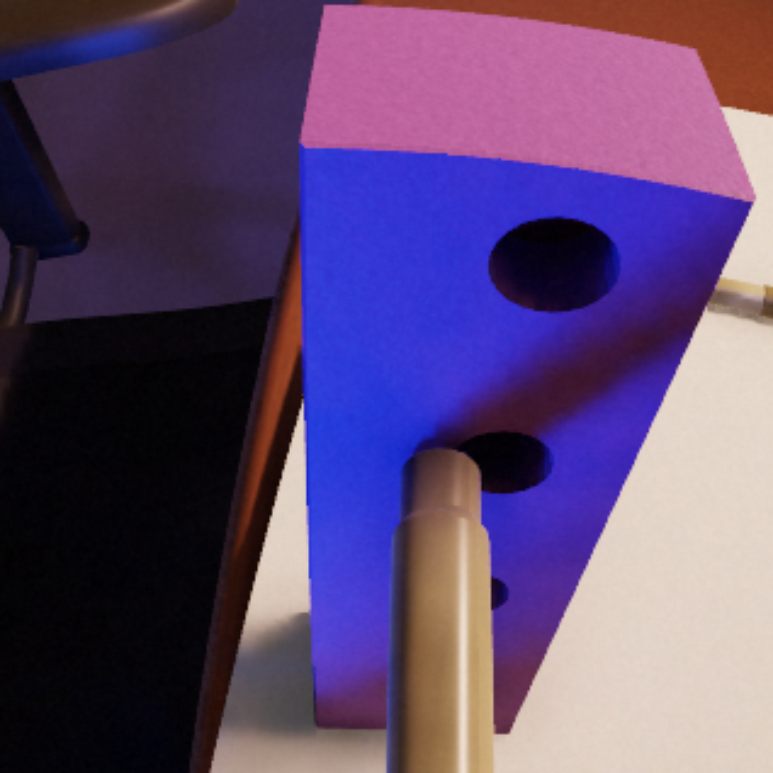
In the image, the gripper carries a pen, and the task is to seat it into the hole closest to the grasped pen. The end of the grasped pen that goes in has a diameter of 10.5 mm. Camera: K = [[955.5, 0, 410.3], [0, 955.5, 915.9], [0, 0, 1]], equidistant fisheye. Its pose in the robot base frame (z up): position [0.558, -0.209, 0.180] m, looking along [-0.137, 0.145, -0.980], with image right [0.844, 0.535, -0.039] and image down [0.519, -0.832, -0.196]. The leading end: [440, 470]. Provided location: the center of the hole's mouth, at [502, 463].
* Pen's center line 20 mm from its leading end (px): [440, 619]
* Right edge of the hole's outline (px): [554, 463]
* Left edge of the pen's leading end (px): [400, 471]
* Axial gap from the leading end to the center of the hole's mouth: 1 mm
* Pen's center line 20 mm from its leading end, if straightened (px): [440, 620]
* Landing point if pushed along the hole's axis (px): [440, 464]

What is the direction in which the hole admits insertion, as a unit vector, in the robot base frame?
[-0.53, 0.85, 0.00]

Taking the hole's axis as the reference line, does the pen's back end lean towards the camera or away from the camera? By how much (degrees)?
0°

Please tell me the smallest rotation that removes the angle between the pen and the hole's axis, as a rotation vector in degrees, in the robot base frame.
[0, 0, 0]

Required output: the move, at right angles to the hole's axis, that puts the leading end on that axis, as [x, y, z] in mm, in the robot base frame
[6.0, 3.7, 0.2]
